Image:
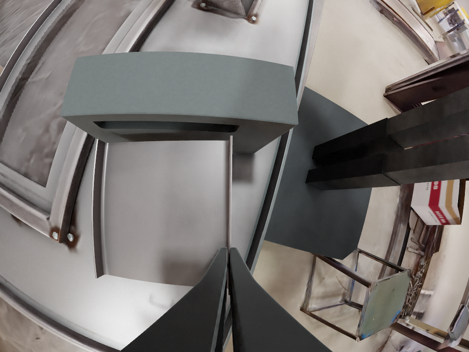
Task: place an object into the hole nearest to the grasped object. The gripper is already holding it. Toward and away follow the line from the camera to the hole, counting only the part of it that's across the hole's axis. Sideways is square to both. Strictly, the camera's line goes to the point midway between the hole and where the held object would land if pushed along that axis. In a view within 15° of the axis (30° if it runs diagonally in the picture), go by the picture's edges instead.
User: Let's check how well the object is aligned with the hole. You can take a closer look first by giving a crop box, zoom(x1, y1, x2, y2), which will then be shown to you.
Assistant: zoom(60, 30, 300, 270)
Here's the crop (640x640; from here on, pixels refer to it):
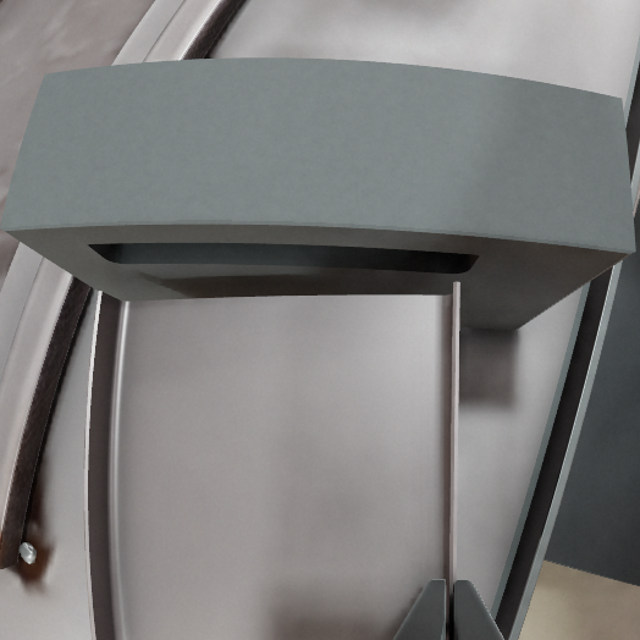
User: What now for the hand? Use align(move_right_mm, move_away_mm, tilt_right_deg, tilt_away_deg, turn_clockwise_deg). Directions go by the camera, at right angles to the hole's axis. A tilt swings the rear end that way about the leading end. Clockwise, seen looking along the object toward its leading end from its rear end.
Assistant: align(1.6, -0.3, 0, 1, 10)
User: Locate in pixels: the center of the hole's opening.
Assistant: (277, 255)
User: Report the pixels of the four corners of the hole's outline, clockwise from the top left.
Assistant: (86, 244), (480, 255), (466, 275), (111, 264)
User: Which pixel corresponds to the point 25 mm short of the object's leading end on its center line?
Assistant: (259, 413)
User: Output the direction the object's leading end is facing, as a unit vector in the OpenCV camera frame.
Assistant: [0.01, -0.99, 0.11]
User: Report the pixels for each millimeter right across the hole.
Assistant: 4.8
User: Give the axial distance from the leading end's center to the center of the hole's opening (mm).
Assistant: 8
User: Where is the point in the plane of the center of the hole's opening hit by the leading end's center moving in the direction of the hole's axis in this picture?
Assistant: (270, 255)
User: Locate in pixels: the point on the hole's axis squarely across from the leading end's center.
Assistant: (274, 290)
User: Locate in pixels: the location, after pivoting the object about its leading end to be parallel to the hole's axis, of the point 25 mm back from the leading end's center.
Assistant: (259, 413)
